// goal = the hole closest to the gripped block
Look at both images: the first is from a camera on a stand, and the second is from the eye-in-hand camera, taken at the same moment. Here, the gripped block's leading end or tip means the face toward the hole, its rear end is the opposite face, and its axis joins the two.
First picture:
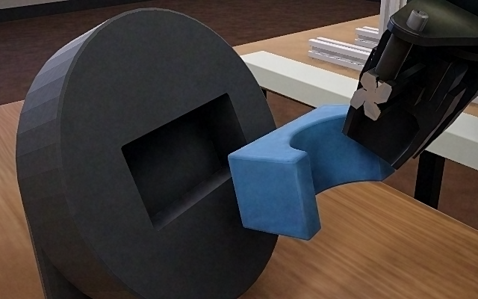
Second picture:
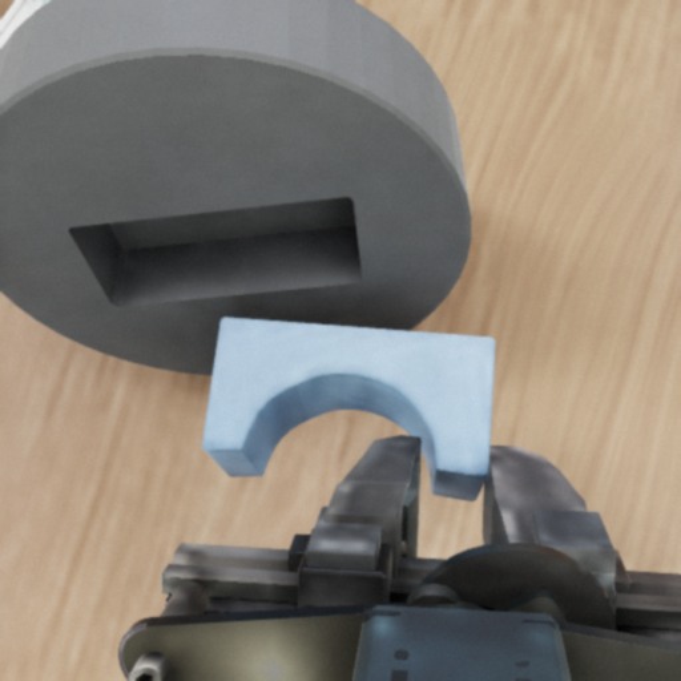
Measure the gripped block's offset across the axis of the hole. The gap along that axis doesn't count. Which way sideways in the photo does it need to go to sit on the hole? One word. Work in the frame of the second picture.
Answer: left

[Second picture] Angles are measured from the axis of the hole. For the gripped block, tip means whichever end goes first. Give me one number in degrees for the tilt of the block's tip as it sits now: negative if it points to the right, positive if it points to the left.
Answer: -8°

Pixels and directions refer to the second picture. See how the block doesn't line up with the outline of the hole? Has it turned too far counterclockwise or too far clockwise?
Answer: clockwise

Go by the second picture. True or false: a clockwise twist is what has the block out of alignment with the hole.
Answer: True

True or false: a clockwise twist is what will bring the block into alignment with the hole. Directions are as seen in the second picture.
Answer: False

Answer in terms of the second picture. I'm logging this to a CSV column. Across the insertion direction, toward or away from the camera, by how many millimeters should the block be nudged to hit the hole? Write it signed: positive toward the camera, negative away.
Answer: 12.6

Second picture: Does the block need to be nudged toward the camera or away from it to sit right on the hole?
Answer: Toward it

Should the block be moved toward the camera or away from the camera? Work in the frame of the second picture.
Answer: toward the camera

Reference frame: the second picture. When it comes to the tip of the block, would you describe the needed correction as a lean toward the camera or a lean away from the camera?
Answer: Away
